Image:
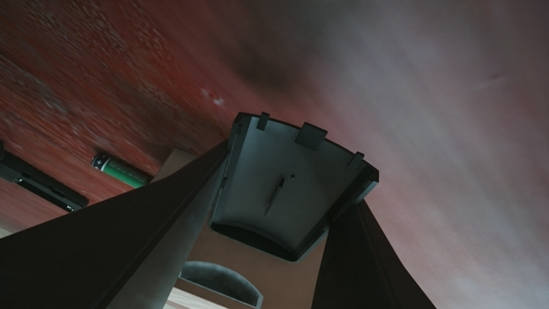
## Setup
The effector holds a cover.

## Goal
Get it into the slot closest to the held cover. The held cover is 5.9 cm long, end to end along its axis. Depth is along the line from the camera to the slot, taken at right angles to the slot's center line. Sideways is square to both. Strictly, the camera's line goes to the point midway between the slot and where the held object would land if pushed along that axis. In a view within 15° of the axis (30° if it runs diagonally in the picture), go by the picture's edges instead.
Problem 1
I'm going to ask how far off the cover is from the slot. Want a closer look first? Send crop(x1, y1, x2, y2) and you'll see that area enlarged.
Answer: crop(90, 19, 380, 309)
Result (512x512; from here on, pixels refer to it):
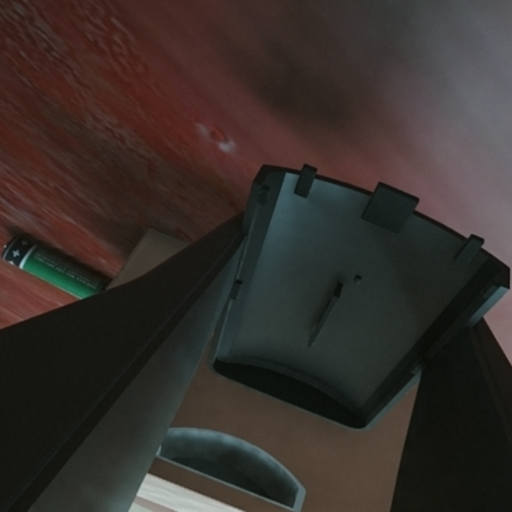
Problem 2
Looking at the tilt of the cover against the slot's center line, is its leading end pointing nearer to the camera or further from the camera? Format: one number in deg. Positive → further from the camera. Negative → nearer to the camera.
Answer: -5
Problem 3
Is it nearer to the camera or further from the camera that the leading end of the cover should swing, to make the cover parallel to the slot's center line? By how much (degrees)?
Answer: 5 degrees further
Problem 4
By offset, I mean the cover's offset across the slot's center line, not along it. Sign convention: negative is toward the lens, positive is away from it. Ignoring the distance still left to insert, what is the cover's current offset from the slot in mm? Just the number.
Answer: 9.3
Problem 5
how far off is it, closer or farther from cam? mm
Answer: farther, 9.3 mm
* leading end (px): [289, 388]
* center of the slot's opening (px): [230, 459]
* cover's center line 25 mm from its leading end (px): [322, 330]
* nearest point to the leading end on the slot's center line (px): [250, 417]
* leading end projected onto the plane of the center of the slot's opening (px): [262, 435]
